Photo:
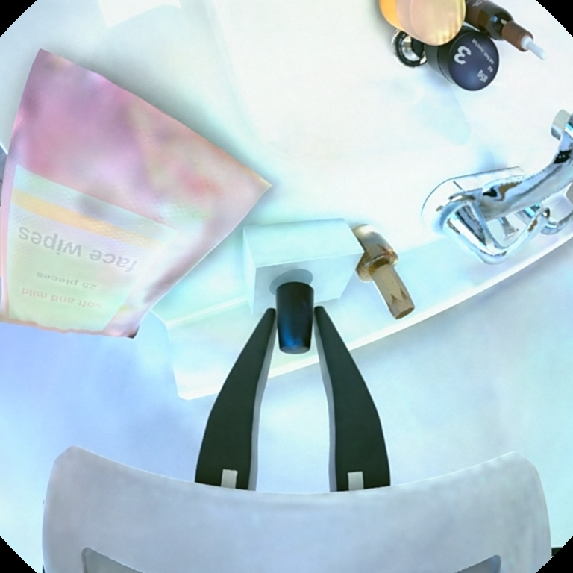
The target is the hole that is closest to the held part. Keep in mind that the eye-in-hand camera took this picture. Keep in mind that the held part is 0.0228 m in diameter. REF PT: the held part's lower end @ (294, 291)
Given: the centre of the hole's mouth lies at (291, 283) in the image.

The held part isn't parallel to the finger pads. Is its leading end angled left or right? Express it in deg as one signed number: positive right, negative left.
-1
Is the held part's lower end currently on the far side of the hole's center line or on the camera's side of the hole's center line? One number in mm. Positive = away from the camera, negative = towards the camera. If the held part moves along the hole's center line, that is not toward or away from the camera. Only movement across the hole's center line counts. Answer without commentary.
0
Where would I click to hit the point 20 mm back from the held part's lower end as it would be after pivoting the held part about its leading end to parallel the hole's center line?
(305, 321)
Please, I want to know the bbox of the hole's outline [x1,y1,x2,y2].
[269, 269, 312, 296]
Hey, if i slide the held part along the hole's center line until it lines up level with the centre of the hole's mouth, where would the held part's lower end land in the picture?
(291, 283)
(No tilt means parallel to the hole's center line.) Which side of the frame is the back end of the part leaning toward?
Left
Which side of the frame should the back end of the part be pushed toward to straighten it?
Right
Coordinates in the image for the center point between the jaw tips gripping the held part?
(295, 313)
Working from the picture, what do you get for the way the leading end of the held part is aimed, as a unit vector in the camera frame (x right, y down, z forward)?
[0.01, -0.84, 0.55]
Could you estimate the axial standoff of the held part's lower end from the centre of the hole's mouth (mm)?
6
